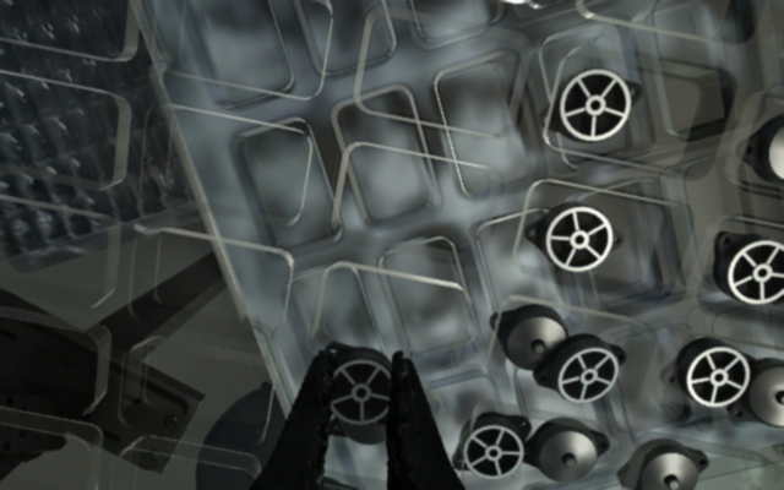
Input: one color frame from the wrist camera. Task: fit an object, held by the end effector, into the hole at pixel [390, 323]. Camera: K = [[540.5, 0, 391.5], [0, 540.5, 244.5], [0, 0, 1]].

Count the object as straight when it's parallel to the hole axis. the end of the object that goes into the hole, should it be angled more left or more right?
right
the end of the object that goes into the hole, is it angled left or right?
left
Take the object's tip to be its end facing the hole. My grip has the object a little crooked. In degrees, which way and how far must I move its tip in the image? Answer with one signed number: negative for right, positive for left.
-6°
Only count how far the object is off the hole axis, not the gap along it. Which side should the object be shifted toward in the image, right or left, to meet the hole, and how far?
Right, 5.7 mm
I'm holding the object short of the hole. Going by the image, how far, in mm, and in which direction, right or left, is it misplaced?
5.7 mm, left
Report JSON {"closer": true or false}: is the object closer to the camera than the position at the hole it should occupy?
{"closer": false}
